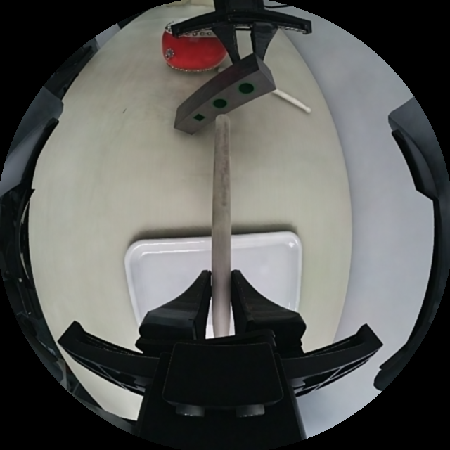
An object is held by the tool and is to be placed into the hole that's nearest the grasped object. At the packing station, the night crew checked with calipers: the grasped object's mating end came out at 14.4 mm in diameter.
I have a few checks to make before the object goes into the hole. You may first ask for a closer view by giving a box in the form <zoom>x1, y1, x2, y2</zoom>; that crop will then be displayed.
<zoom>180, 80, 280, 180</zoom>
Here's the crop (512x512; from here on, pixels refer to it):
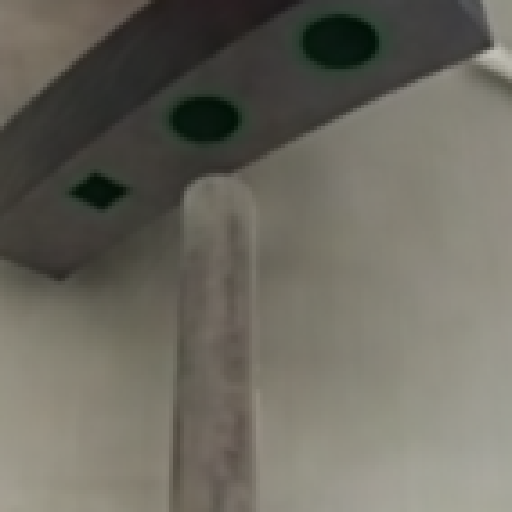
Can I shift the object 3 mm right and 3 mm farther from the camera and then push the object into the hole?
No. That move goes the wrong way. Swing the object's tail end 9.0 degrees farther from the camera, pivoting on its leading end. Shift the object 3 mm left and 3 mm farther from the camera. Then push it straight in.
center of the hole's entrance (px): [205, 119]
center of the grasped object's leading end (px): [218, 194]
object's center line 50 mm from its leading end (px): [215, 378]
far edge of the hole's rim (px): [205, 141]
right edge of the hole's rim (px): [239, 120]
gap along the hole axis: 26 mm
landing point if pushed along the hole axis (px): [219, 112]
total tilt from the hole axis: 9.0 degrees
